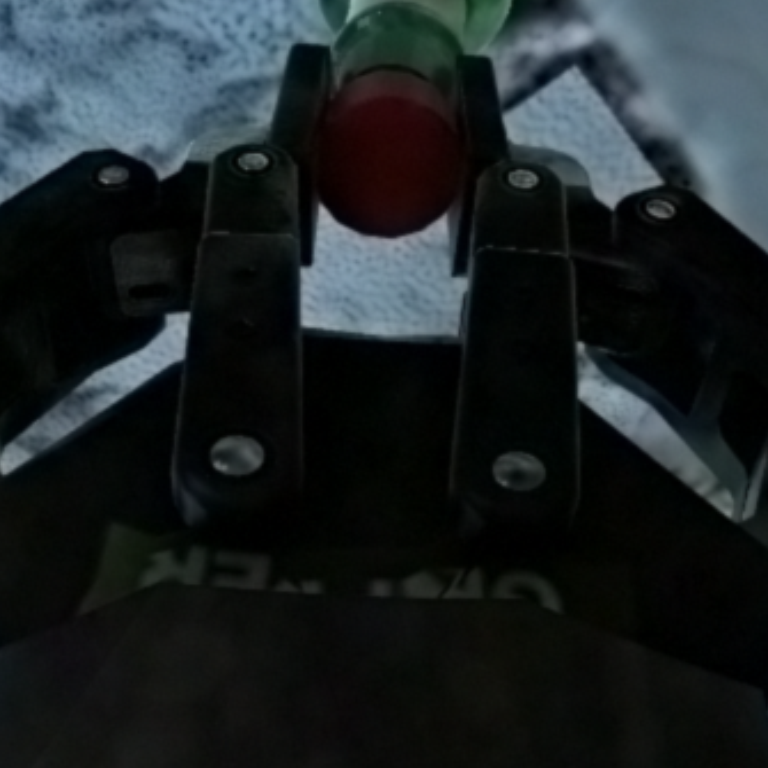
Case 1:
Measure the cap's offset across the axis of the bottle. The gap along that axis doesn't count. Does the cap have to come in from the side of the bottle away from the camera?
Yes

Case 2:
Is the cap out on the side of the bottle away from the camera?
Yes

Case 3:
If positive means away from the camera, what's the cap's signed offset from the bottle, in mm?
+3.5 mm

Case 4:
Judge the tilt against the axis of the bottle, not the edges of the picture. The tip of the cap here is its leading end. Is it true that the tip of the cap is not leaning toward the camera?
Yes

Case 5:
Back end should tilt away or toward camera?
away

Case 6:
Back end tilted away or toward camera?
toward

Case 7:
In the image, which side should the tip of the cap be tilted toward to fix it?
Right
